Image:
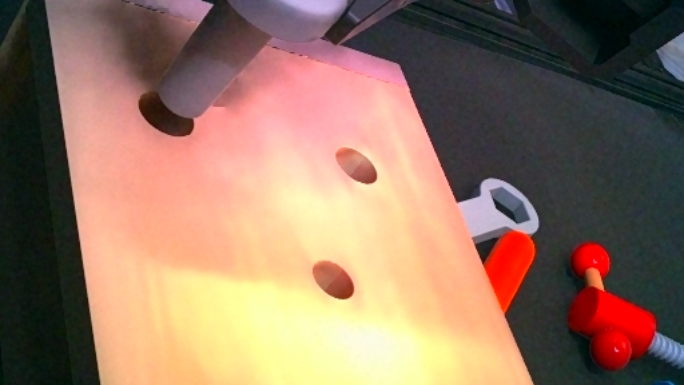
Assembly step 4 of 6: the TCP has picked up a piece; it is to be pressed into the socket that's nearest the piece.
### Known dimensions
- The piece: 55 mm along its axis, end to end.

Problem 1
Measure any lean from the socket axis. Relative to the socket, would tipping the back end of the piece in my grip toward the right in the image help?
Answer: No
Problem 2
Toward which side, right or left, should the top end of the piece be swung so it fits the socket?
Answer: left
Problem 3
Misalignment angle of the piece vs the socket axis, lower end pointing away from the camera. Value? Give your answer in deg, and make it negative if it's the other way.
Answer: 9
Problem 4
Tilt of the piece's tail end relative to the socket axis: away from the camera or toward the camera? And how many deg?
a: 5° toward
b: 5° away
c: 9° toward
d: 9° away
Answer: c
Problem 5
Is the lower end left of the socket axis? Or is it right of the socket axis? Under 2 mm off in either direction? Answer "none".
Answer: none
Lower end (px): (181, 96)
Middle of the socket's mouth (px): (166, 113)
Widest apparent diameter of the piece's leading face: 56 px
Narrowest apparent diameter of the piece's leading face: 38 px
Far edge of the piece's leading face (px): (192, 80)
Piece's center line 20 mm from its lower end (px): (219, 49)
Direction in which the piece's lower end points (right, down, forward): [-0.55, 0.51, 0.66]
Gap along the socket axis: 7.2 mm
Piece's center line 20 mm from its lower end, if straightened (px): (218, 39)
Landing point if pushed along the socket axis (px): (169, 115)
